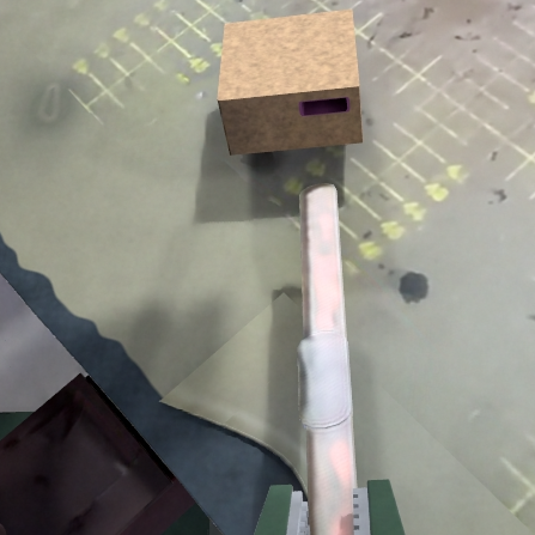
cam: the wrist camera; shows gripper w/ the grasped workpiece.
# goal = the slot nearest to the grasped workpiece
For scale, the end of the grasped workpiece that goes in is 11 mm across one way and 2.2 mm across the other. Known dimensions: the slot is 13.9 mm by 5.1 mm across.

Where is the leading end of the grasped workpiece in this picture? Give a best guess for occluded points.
[317, 186]

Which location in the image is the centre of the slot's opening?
[324, 106]

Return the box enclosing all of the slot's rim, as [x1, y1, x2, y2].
[300, 97, 347, 115]

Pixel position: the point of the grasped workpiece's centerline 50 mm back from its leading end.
[324, 326]

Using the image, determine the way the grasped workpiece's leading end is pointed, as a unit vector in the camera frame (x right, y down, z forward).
[0.01, -0.77, 0.63]

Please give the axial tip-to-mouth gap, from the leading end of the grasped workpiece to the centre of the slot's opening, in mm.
25 mm

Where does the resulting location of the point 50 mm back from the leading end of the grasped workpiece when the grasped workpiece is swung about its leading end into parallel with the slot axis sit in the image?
[322, 320]

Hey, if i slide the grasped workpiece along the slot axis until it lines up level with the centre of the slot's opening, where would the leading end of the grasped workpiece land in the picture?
[315, 131]

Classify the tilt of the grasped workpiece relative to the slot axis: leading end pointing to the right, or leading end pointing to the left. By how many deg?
Left, 1°

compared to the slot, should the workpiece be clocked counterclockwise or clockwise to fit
clockwise

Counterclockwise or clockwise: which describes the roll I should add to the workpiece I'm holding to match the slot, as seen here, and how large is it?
Clockwise, 9°.

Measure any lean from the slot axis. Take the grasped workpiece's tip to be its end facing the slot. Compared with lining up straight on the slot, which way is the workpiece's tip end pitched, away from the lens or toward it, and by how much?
Toward the lens, 3°

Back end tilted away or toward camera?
away

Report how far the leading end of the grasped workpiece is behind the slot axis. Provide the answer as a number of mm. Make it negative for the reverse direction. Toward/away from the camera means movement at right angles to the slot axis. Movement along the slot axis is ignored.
10

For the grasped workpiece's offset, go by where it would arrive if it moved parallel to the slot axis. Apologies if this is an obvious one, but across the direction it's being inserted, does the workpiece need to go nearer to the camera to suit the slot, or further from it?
nearer
